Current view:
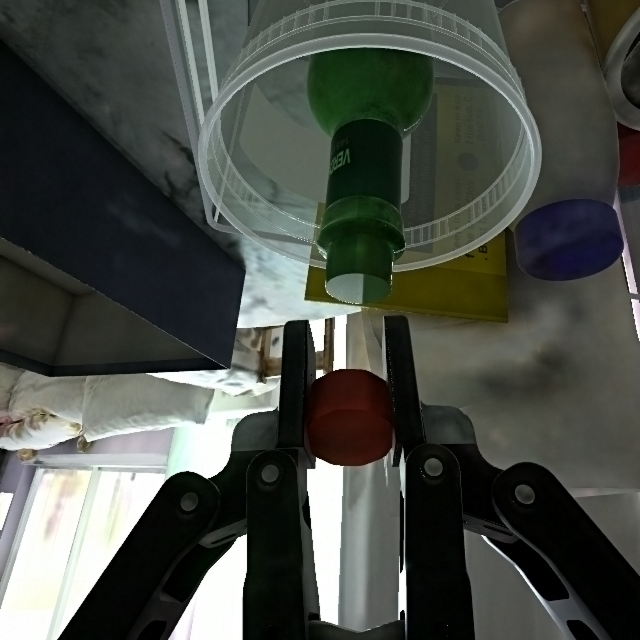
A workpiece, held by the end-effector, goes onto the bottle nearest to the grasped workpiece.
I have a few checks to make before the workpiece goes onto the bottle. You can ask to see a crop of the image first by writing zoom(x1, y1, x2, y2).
zoom(200, 210, 450, 460)
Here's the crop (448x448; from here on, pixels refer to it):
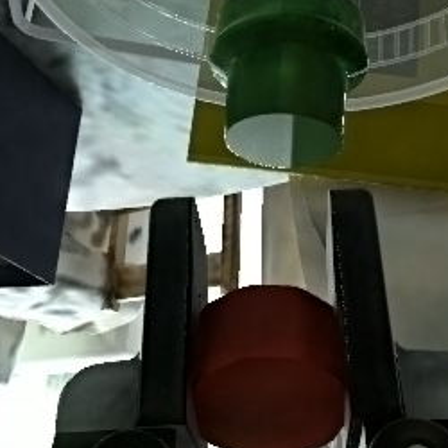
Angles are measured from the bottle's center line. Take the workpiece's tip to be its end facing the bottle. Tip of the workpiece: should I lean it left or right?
Right.
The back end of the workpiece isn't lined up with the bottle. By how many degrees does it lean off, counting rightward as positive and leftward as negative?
+4°
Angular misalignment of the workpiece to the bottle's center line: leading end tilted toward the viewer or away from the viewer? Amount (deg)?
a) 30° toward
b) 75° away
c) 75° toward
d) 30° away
d
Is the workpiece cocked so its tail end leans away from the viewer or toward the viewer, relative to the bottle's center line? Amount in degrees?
toward, 30°
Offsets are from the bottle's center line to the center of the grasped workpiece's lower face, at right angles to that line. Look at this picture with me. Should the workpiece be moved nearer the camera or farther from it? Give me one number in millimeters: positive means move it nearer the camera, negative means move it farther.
+1.9 mm
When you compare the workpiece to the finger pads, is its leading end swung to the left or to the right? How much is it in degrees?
0°
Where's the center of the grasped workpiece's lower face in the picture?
(267, 337)
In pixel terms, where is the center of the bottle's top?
(283, 142)
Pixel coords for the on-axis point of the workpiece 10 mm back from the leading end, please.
(269, 387)
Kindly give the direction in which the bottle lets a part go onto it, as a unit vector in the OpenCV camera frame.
[0.09, -0.92, 0.39]
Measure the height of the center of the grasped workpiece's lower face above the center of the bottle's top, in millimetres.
33.2 mm
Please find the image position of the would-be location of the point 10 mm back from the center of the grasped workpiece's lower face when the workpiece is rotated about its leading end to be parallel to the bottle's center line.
(263, 402)
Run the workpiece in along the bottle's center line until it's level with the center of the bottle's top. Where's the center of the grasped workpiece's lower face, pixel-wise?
(279, 147)
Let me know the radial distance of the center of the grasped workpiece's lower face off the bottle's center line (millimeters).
2.0 mm
